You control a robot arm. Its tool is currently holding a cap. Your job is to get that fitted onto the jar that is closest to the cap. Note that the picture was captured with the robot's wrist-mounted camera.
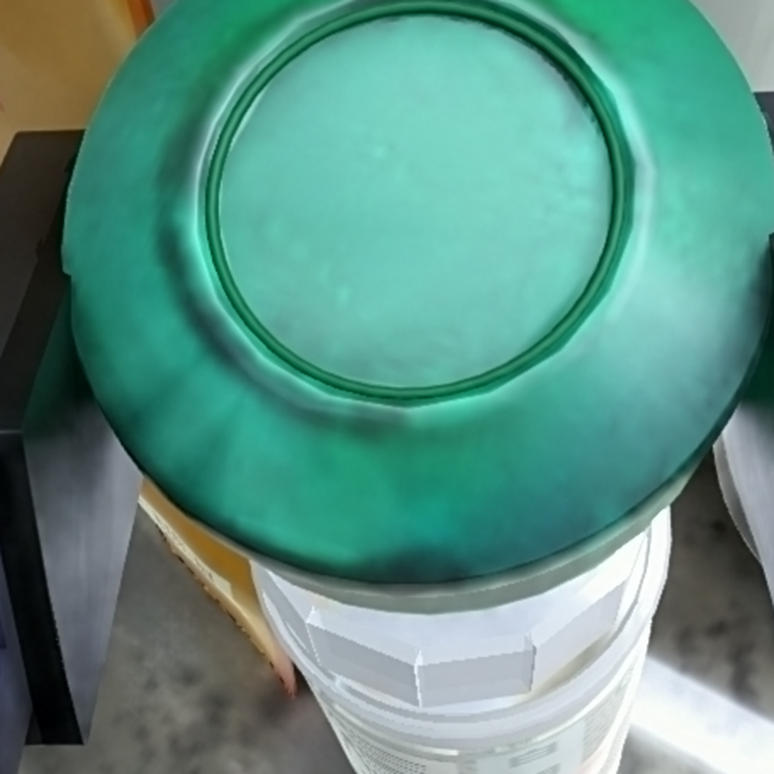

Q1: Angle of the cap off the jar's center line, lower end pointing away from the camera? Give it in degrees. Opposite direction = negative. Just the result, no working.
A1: 7
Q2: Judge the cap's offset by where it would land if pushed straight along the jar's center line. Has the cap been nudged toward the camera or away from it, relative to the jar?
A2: Toward it
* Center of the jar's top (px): x=444, y=446
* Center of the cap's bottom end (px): x=437, y=299
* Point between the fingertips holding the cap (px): x=425, y=233
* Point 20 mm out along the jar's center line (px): x=437, y=347
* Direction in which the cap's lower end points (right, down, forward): [0.04, 0.35, 0.94]
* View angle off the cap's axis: 19°
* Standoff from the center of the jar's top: 32 mm
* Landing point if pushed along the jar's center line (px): x=449, y=467
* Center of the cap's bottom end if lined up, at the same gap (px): x=431, y=274
